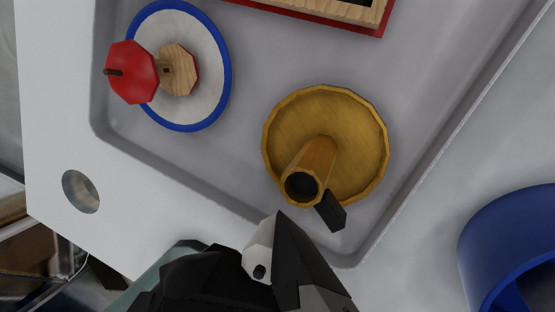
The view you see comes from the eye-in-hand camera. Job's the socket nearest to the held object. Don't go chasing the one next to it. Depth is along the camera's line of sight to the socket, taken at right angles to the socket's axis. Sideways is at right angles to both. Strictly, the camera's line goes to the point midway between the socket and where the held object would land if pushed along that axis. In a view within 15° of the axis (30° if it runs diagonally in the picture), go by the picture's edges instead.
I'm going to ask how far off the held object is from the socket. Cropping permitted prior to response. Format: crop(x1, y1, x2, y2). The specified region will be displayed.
crop(210, 120, 390, 300)
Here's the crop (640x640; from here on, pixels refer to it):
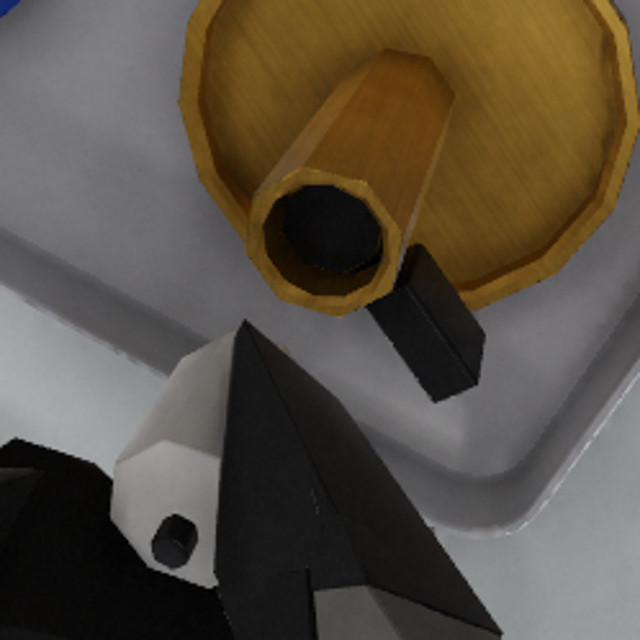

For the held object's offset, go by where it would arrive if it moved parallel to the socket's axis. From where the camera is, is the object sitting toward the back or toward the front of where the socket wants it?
back

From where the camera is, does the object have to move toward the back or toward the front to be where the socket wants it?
front

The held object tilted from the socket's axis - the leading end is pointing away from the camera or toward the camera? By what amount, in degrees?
Away, 1°

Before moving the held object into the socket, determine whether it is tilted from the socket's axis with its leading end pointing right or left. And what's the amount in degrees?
Left, 1°
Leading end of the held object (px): (251, 386)
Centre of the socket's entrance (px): (320, 244)
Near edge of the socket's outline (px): (348, 192)
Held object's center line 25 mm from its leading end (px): (176, 538)
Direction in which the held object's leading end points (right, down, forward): [0.29, -0.32, 0.90]
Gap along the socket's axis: 34 mm
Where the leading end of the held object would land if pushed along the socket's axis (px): (319, 257)
